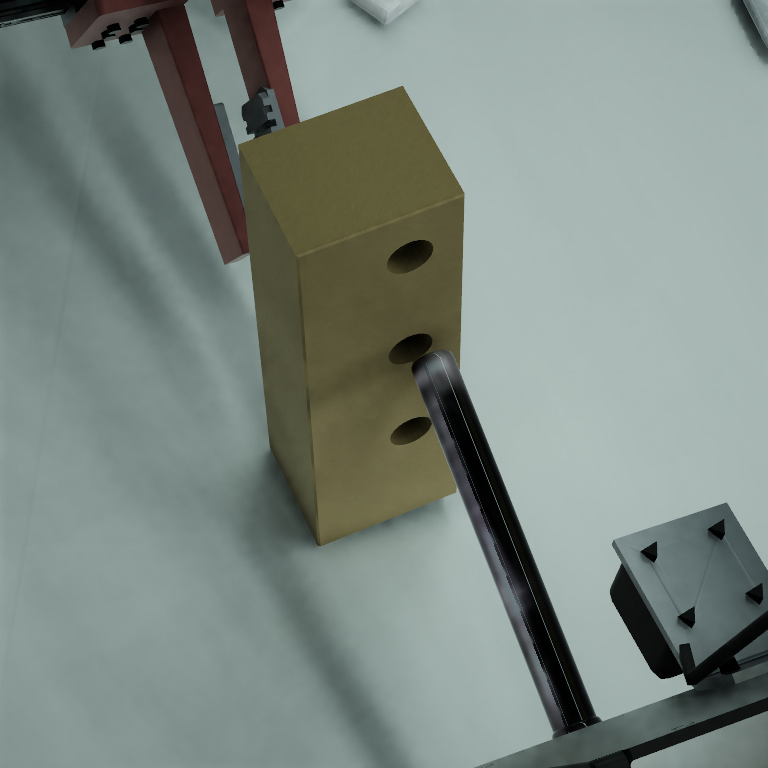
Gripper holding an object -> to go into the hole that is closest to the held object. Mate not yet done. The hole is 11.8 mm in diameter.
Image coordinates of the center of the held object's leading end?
(429, 356)
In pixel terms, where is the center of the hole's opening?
(410, 349)
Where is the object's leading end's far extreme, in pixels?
(432, 360)
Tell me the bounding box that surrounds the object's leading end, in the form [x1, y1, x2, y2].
[409, 346, 450, 365]
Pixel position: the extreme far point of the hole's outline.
(416, 359)
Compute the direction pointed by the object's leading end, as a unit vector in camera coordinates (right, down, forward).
[-0.35, -0.91, 0.22]
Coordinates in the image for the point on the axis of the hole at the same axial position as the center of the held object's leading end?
(416, 360)
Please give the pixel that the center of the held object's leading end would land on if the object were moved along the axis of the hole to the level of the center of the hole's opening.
(423, 344)
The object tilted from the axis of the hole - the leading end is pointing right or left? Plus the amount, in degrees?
Right, 7 deg
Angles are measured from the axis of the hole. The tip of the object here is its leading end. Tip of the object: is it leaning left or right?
Right.
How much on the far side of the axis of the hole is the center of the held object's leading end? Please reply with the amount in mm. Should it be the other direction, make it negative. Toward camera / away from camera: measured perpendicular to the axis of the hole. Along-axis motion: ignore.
1.1
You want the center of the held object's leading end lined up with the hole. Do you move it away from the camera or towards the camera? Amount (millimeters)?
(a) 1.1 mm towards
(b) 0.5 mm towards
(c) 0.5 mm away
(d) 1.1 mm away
a
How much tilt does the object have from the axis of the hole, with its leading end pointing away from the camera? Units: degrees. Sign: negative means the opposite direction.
-16
